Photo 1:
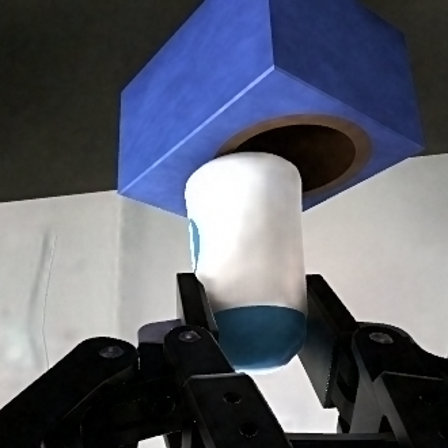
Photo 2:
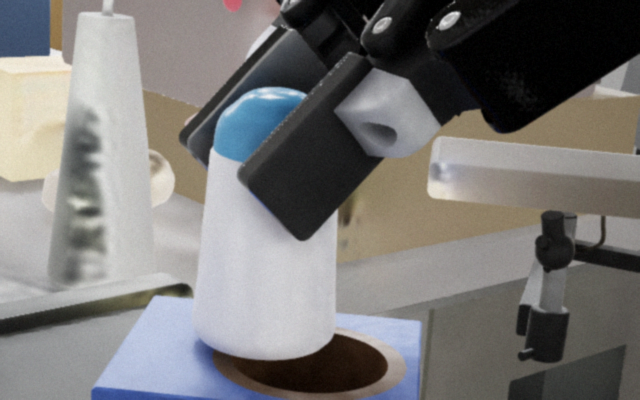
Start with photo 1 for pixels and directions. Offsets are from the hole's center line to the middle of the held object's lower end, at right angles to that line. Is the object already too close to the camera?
No
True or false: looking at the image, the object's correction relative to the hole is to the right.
True
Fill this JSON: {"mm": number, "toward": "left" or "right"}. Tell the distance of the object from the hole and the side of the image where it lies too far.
{"mm": 14.1, "toward": "left"}
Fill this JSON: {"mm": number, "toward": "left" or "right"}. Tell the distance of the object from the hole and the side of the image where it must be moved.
{"mm": 14.1, "toward": "right"}
